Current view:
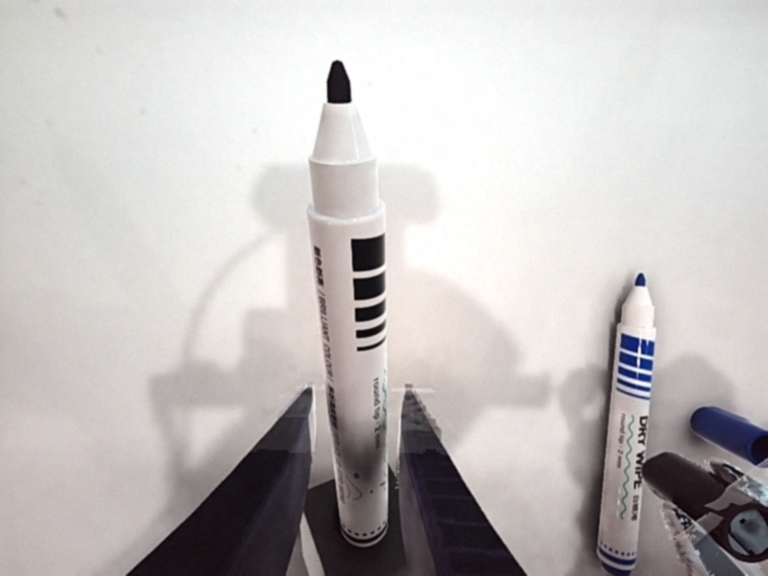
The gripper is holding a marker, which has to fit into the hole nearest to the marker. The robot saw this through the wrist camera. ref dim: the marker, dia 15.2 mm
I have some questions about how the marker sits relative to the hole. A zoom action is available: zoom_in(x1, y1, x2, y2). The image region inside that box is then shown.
zoom_in(260, 336, 500, 576)
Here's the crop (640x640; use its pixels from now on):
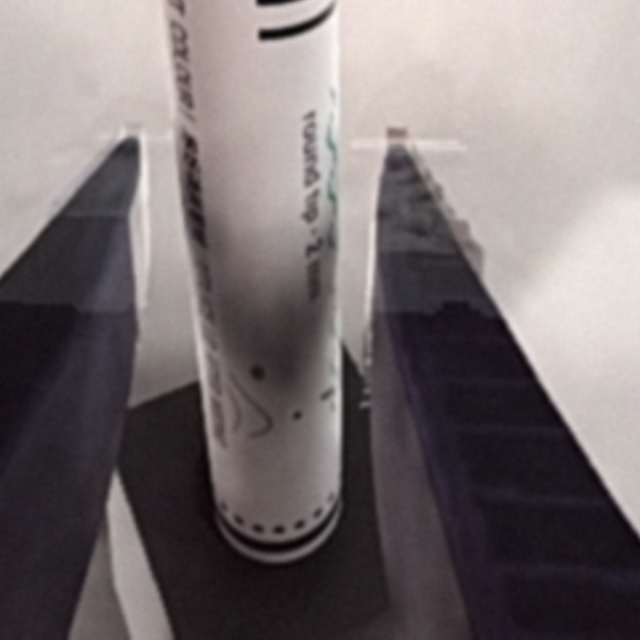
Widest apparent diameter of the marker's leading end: 106 px
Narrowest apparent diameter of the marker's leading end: 100 px
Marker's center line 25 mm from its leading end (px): (272, 396)
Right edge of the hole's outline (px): (324, 481)
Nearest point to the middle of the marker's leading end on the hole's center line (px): (259, 474)
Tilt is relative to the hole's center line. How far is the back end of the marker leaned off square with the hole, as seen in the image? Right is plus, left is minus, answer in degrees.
-3°
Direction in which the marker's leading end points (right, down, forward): [0.01, 0.85, 0.53]
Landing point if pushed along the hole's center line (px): (279, 523)
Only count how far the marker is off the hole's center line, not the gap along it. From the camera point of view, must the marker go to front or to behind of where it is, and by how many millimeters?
To behind, 5.3 mm
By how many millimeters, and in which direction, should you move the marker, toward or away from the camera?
5.3 mm away from the camera
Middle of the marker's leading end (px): (279, 517)
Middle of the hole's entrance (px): (258, 480)
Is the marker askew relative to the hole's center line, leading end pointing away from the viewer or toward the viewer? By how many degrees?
1 degree away
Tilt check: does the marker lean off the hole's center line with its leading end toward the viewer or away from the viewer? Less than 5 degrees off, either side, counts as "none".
none
